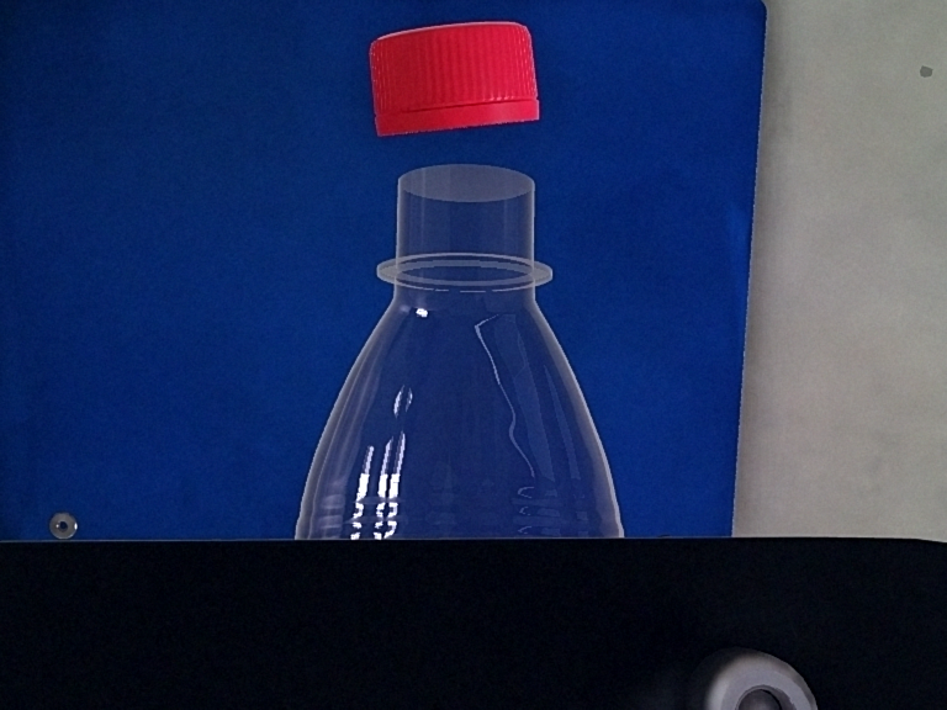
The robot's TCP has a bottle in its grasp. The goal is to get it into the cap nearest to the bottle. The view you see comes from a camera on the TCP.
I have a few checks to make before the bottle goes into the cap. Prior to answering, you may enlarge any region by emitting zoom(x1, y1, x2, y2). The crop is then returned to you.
zoom(140, 40, 640, 540)
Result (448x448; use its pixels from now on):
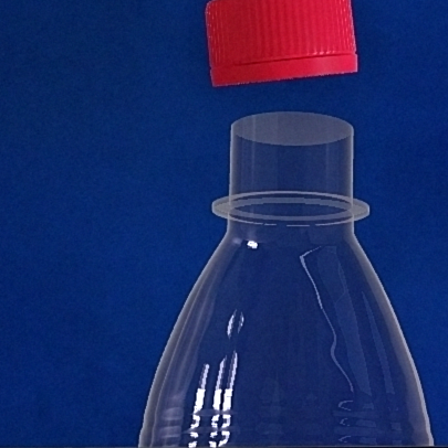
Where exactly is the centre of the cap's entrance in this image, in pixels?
(285, 78)
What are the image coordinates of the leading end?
(292, 129)
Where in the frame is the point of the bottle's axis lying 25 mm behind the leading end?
(290, 249)
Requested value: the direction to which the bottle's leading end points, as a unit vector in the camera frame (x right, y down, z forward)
[0.02, -1.00, 0.10]
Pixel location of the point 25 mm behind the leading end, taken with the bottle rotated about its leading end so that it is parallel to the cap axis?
(304, 247)
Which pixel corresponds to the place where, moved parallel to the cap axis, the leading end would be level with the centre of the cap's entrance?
(287, 78)
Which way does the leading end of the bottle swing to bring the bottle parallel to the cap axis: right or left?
Left
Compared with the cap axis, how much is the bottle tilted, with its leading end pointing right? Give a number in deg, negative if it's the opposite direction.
7
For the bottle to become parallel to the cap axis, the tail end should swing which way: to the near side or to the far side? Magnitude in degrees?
19° to the far side
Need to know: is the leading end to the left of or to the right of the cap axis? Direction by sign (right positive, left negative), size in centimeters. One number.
0.0
